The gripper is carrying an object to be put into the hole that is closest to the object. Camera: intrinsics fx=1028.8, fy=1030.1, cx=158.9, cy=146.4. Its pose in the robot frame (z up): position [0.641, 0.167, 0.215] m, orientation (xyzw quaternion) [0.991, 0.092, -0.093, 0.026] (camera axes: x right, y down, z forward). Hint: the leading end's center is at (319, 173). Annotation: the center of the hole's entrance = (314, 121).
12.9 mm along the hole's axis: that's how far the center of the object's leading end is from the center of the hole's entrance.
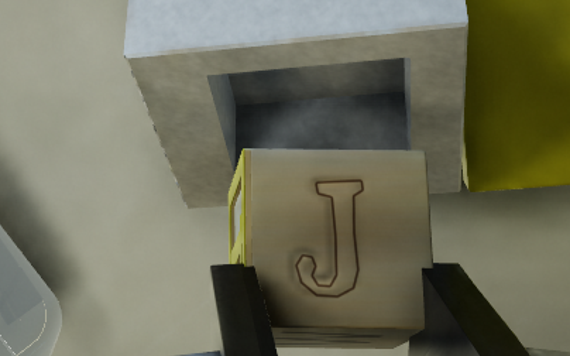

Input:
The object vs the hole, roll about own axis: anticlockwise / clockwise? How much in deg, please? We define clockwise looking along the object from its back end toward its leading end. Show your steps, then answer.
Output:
Across its leading end, its midline runs from (234, 172) to (405, 174)
Matched to the hole, that would run from (234, 177) to (407, 168)
So it's rolled about 13° clockwise
Answer: 13 degrees clockwise

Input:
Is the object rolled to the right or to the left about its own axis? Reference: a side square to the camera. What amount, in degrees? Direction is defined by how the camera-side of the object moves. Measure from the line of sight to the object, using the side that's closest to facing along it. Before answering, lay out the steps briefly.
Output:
Across its leading end, its midline runs from (234, 172) to (405, 174)
Square to the camera, that would run from (234, 175) to (407, 170)
So it's rolled about 9° to the right
Answer: 9 degrees right

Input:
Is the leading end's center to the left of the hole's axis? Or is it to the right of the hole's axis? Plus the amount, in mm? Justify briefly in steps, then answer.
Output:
Leading end at (319, 173), hole at (314, 121)
Gap along the axis ≈ 12.9 mm
Pushed straight in, it lands at (317, 112)
Its miss has a component of 3.7 px to the right
Scale that way ≈ 5.46 px/mm
Offset = 3.7 / 5.46 = 0.7 mm
Answer: 0.7 mm right

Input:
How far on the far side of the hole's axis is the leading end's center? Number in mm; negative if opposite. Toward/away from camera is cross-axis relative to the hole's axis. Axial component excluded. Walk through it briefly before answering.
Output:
Leading end at (319, 173), hole at (314, 121)
Gap along the axis ≈ 12.9 mm
Pushed straight in, it lands at (317, 112)
Its miss has a component of 9.3 px nearer to the camera
Scale that way ≈ 3.01 px/mm
Offset = 9.3 / 3.01 = 3.1 mm
Answer: -3.1

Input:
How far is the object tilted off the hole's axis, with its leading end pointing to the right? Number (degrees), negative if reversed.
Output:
0

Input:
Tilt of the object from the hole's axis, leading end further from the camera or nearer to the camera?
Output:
Nearer

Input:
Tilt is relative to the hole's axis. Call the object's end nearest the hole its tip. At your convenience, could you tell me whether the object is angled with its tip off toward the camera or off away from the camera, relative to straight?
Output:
Toward

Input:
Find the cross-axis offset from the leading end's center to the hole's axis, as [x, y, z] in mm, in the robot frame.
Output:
[-0.4, -1.9, -2.5]

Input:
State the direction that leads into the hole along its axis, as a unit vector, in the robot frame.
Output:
[-0.20, 0.80, -0.56]

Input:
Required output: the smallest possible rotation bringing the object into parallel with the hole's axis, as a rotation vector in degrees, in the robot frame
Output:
[-15, -3, 1]
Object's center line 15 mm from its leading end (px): (322, 256)
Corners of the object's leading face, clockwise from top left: (240, 147), (426, 149), (387, 194), (228, 193)
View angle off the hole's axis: 56 degrees
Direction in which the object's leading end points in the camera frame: [0.01, -0.95, 0.30]
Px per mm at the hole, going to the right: 5.4
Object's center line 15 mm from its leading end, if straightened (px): (322, 249)
